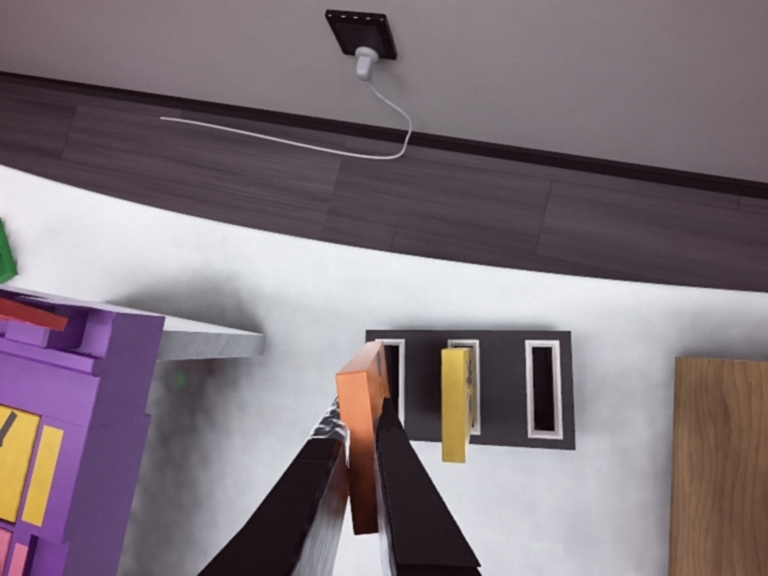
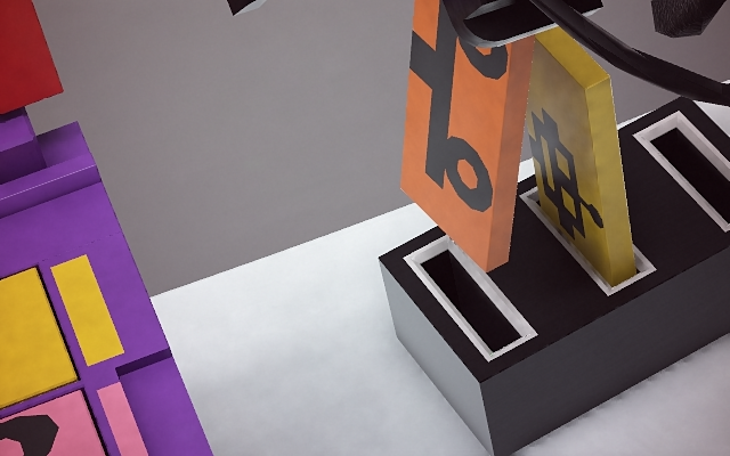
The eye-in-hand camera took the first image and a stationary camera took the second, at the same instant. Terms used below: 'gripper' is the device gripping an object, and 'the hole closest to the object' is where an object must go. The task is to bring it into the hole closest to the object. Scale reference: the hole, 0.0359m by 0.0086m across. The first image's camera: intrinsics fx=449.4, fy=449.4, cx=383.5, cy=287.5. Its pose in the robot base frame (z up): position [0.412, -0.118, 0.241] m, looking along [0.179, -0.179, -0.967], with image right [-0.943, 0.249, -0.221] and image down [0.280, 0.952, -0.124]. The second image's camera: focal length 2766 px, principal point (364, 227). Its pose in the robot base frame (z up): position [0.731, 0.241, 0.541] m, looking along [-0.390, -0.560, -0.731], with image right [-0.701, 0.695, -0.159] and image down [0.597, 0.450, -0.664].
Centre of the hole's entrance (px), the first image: (389, 383)
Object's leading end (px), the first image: (379, 382)
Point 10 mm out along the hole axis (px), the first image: (384, 385)
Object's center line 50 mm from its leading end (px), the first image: (372, 408)
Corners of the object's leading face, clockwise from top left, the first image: (366, 342), (383, 340), (393, 422), (376, 424)
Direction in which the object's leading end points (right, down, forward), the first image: [0.03, 0.05, 1.00]
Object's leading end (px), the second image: (453, 224)
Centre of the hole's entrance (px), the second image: (469, 295)
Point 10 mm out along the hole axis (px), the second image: (463, 268)
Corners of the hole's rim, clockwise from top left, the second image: (412, 258), (449, 239), (527, 333), (490, 353)
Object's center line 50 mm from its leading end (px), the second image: (468, 71)
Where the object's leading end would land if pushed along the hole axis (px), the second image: (466, 287)
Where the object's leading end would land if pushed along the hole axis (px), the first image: (391, 378)

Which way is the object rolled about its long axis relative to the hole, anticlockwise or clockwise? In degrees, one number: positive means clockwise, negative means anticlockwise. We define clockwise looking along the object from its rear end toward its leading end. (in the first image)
-7

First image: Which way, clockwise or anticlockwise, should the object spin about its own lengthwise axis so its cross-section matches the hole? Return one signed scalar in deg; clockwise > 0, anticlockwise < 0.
7

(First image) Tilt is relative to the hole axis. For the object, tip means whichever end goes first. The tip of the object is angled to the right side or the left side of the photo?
It is angled to the left side.

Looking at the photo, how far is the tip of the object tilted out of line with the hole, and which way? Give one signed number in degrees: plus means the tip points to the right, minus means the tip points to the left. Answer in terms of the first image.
-11°

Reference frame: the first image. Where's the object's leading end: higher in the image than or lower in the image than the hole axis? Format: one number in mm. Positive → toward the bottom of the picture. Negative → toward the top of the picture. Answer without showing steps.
-2.6

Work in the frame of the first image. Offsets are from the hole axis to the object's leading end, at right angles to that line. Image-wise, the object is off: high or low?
High

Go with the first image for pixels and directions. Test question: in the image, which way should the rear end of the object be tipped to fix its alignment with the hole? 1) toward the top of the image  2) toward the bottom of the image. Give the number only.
1

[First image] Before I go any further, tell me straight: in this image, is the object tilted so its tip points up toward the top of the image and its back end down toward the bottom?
Yes

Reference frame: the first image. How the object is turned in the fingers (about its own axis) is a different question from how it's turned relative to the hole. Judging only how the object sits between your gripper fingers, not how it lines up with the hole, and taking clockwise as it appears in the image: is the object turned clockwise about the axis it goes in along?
No

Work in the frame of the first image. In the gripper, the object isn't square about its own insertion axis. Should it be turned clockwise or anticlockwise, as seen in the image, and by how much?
clockwise, 8°
